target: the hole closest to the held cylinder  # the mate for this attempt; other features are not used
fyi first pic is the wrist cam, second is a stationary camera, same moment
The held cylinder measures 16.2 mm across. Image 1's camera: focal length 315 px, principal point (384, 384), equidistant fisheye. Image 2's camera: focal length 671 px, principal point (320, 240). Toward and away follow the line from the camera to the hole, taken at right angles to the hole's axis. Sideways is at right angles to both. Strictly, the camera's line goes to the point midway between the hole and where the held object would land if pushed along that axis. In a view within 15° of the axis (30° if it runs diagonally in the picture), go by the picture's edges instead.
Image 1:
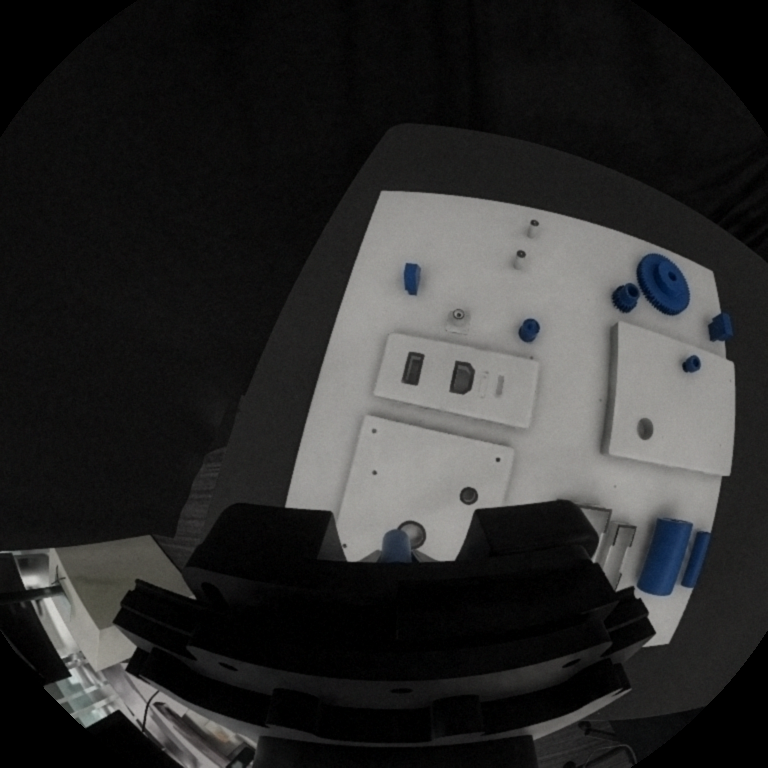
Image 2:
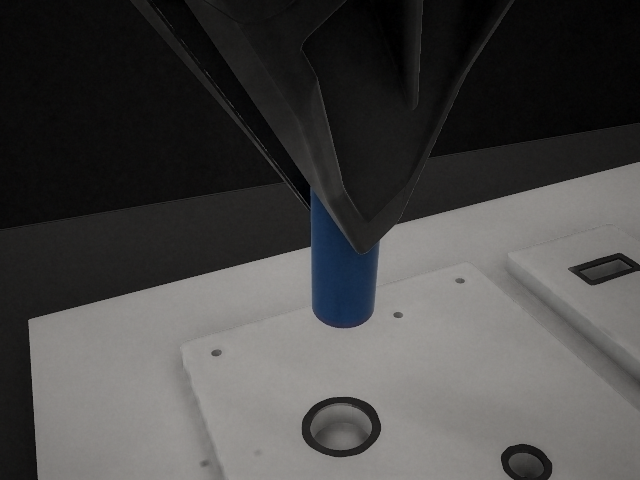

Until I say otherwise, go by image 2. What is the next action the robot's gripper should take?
Tilt the held cylinder's tail end 2.7° left and 10.4° farther from the camera, pivoting on its leading end. Move the held cylinder 1.7 mm left and 7.1 mm closer to the camera. Then slide it straight in.

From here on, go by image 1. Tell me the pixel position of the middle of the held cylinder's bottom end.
(396, 541)

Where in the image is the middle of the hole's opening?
(410, 535)

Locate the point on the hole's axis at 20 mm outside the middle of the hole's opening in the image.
(407, 543)

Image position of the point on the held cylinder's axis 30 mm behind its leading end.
(396, 560)

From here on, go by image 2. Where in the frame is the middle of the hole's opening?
(340, 425)

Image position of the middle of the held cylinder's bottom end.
(343, 305)

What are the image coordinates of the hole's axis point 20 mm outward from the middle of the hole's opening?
(338, 371)

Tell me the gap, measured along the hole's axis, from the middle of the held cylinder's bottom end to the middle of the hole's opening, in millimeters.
35.9 mm

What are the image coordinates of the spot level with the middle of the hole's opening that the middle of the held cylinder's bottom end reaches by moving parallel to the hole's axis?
(346, 406)

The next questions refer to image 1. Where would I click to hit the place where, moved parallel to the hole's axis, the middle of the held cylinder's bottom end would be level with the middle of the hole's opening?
(404, 527)

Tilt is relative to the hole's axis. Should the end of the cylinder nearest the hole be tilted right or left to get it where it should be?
right

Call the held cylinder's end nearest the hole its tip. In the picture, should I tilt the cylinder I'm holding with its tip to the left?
No

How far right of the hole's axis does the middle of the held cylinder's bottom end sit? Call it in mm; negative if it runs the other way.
-6.7
